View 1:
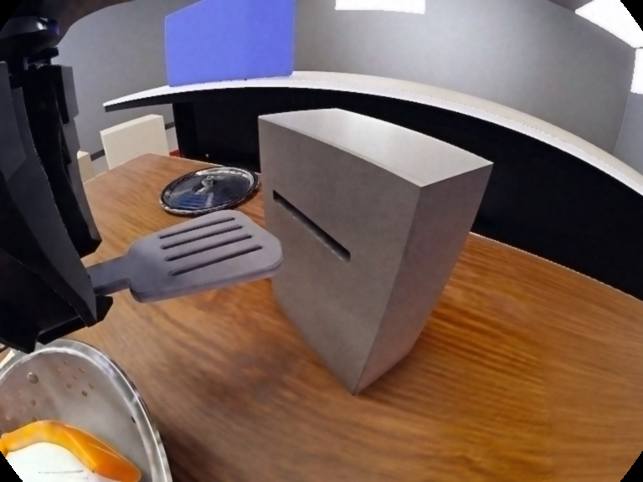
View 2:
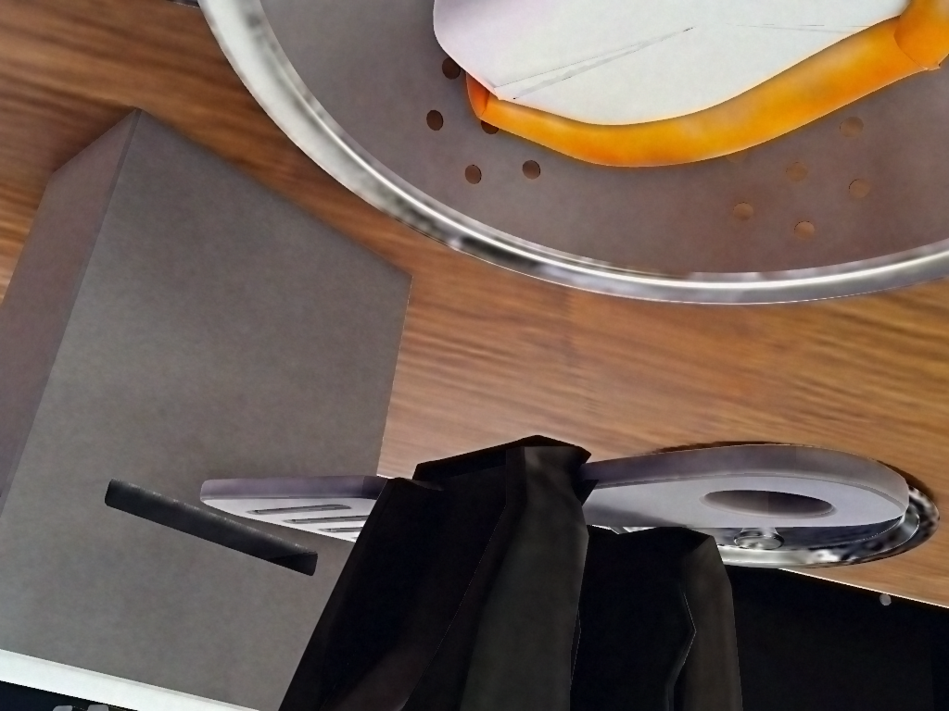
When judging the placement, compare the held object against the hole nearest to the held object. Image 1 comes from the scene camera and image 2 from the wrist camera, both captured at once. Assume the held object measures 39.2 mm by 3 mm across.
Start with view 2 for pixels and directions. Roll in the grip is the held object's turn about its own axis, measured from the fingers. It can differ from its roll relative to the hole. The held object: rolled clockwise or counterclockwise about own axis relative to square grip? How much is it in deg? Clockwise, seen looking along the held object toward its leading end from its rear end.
10° counterclockwise

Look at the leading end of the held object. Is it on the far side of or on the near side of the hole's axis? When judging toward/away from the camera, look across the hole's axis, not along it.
Far side

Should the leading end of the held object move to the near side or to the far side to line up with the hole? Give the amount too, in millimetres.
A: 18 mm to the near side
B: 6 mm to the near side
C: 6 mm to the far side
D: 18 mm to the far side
B
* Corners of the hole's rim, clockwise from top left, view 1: [272, 188], [350, 252], [348, 266], [273, 200]
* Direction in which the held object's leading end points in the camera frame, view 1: [0.79, -0.26, 0.55]
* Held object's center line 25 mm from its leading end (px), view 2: [384, 512]
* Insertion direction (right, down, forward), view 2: [-0.71, 0.23, 0.66]
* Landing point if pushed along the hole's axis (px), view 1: [295, 219]
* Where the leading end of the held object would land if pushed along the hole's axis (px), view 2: [250, 526]
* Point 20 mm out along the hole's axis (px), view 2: [292, 514]
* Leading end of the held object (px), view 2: [287, 518]

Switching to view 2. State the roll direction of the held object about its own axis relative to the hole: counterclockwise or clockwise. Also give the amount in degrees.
6° counterclockwise

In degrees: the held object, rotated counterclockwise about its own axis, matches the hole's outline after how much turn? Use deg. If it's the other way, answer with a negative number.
-6
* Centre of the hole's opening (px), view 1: [304, 221]
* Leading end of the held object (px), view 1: [264, 230]
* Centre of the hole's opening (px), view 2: [219, 530]

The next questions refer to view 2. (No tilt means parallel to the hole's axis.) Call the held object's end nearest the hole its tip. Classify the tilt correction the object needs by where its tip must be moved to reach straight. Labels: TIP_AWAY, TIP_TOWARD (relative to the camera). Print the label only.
TIP_TOWARD

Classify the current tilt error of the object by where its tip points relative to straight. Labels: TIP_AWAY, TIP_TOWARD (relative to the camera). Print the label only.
TIP_AWAY

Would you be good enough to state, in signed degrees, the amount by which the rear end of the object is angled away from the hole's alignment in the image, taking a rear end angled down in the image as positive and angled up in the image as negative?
+5°
